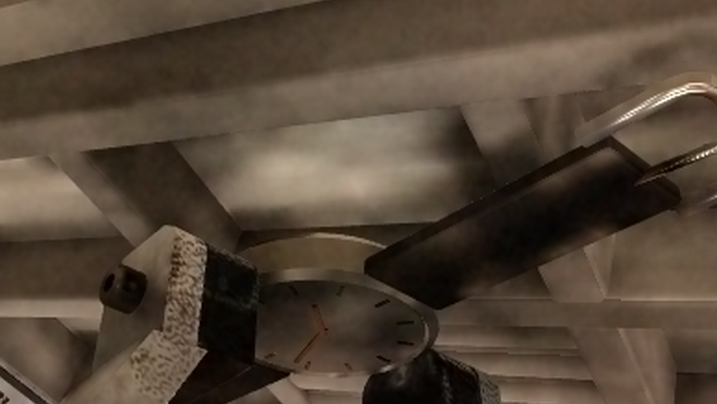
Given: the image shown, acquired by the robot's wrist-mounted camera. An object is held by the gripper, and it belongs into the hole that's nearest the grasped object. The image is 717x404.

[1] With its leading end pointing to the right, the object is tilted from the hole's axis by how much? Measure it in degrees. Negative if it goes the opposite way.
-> -14

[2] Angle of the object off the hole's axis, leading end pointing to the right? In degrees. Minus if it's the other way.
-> -14

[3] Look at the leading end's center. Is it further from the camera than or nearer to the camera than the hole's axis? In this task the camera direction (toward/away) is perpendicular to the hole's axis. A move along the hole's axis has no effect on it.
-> Nearer

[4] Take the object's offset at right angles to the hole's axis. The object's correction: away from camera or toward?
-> Away from the camera.

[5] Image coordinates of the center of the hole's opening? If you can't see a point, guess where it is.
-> (308, 224)

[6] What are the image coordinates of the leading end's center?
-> (325, 287)

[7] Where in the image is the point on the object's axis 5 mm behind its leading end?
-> (323, 315)

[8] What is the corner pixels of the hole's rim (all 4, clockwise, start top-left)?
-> (78, 152), (458, 108), (553, 300), (212, 299)

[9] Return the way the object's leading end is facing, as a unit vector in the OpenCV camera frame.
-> [0.07, -0.81, 0.58]

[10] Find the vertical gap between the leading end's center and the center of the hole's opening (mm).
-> 10.6 mm

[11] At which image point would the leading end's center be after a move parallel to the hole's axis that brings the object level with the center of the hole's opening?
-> (344, 232)

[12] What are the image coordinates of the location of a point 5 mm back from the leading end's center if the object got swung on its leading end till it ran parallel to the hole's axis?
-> (316, 314)

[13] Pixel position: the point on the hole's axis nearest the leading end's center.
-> (288, 277)
